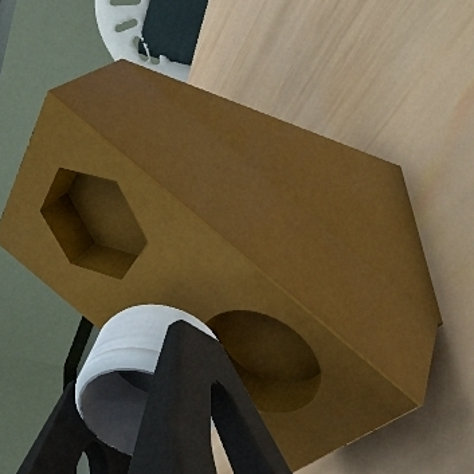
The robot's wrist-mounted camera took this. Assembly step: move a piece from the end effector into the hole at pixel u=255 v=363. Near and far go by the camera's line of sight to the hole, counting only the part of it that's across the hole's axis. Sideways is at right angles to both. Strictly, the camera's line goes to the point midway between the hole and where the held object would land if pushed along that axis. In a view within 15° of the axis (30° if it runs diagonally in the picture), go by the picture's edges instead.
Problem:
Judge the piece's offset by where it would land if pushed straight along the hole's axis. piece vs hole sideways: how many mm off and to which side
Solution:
21.9 mm, left
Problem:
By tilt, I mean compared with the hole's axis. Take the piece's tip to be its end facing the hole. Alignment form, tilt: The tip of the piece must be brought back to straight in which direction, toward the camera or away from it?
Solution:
The tip must be brought back 7° toward the camera.
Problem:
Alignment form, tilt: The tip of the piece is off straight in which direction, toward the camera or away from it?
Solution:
The tip is off straight by 7° away from the camera.
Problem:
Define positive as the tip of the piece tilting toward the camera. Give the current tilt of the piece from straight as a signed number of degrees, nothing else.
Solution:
-7
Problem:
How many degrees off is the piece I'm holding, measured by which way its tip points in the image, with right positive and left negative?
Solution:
-14°
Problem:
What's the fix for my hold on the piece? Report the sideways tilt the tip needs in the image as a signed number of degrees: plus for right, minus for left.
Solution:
14°
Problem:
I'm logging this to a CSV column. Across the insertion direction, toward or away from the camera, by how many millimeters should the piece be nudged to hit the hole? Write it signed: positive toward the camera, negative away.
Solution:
-1.3
